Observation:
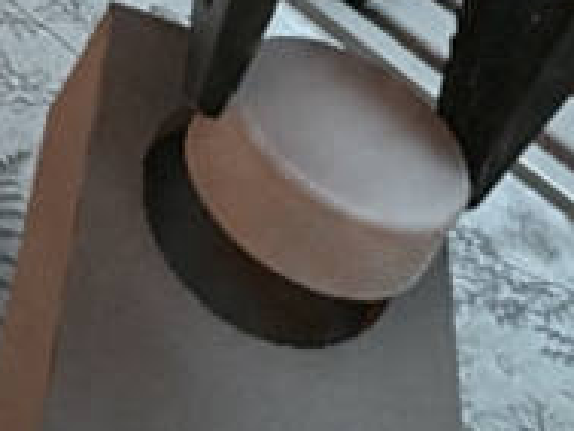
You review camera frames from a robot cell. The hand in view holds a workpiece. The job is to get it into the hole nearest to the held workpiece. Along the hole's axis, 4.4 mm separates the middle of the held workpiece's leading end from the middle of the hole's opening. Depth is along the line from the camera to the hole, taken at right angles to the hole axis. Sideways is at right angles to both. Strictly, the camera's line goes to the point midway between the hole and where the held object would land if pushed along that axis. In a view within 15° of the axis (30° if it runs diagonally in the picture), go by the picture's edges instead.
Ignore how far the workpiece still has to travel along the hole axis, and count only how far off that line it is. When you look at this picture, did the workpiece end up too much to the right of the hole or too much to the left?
right
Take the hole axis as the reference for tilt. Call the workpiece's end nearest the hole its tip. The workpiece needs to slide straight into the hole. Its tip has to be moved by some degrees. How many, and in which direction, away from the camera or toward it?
11 degrees, away from the camera.
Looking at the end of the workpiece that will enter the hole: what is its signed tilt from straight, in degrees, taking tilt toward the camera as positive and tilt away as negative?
11°
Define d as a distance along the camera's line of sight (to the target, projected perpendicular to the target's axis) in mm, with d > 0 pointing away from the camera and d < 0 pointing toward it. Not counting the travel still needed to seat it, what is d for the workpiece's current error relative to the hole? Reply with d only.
3.8
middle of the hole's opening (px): (273, 212)
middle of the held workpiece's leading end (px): (307, 190)
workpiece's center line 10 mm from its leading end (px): (338, 143)
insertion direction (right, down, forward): [-0.35, 0.65, 0.67]
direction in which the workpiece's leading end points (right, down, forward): [-0.37, 0.79, 0.49]
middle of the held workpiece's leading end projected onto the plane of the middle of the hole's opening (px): (294, 205)
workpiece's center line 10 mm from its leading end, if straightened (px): (339, 155)
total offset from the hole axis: 4.1 mm
